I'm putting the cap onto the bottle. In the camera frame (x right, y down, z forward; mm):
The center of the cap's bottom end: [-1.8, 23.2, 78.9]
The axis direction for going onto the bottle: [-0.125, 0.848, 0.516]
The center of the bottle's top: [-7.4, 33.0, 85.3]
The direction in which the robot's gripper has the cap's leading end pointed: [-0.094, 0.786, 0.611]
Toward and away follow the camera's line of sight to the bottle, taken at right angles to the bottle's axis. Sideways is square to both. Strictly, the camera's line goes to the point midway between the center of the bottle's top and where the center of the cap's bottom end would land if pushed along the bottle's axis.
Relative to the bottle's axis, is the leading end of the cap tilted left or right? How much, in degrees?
Right, 1°

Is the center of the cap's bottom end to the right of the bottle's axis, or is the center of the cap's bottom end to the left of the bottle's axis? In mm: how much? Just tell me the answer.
Right, 4.2 mm

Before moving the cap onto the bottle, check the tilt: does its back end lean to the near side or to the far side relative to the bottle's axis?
Near side
